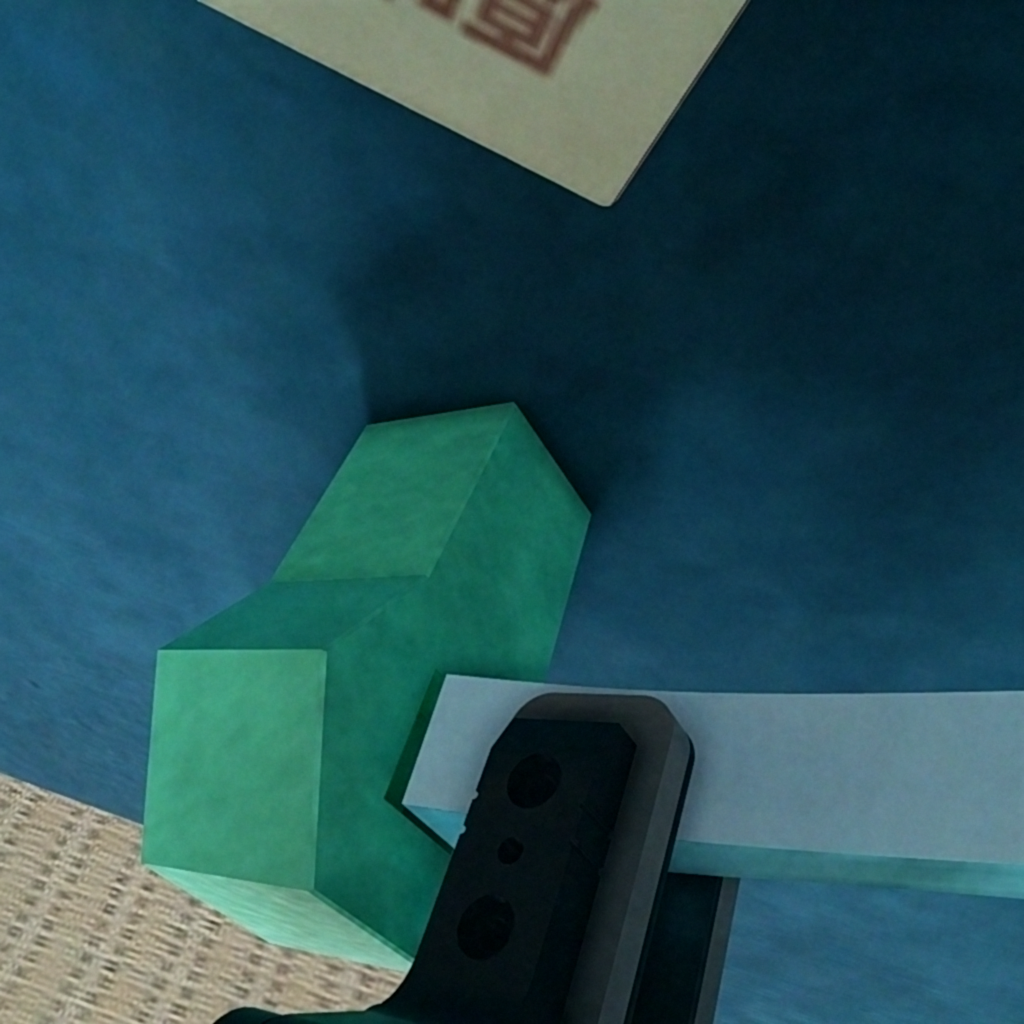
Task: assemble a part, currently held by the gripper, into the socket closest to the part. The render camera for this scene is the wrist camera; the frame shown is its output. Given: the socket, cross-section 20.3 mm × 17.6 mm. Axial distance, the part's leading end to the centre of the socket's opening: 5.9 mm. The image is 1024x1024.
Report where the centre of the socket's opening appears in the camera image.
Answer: [443, 761]

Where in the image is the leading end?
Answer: [455, 765]

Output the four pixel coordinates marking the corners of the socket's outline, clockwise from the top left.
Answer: [435, 668], [494, 729], [450, 855], [383, 798]

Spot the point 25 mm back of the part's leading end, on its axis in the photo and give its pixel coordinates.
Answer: [620, 771]

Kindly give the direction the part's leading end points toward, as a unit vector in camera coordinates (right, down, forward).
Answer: [-0.85, 0.10, 0.52]

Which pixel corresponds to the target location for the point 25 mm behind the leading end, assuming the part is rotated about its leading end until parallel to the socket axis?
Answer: [616, 777]

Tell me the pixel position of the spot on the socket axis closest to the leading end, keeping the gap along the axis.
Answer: [476, 763]

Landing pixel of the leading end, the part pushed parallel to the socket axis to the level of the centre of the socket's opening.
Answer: [422, 763]

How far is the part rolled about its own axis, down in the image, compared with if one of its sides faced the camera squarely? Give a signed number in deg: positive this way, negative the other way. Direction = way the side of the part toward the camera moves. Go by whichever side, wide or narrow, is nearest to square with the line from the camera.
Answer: -26.4

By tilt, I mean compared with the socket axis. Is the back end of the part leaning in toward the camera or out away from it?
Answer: away

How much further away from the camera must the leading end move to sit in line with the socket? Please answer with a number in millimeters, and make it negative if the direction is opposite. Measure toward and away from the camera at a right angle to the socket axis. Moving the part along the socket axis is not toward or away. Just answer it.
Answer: 4.8

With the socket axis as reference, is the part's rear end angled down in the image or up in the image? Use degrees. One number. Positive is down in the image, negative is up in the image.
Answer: -1.8
